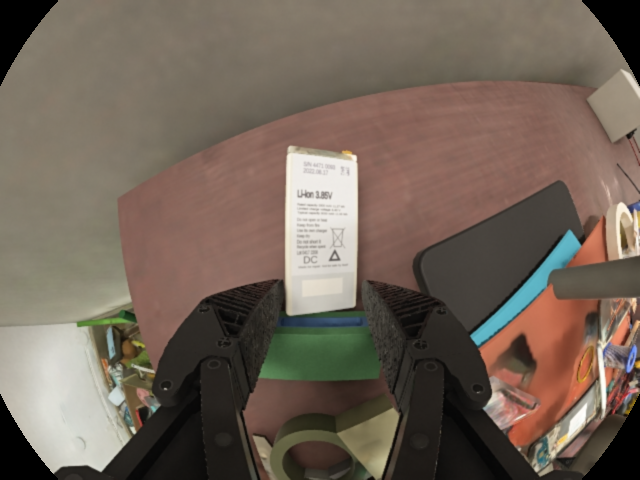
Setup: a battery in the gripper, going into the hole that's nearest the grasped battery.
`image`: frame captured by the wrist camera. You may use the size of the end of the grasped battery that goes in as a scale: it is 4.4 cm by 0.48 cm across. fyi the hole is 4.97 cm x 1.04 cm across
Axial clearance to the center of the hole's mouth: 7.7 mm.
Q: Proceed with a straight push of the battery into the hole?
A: No. Swing the battery's tail end 9 deg toward the camera, pivoting on its leading end. Turn it 24 deg clockwise, as seen from its tail end. Then guide it straight in.

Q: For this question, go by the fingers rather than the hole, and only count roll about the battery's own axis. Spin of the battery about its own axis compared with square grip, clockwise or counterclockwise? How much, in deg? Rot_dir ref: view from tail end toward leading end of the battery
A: Counterclockwise, 23 deg

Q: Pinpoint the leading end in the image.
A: (322, 311)

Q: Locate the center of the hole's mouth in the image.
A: (321, 322)

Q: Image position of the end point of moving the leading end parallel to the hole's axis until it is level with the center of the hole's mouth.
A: (322, 322)
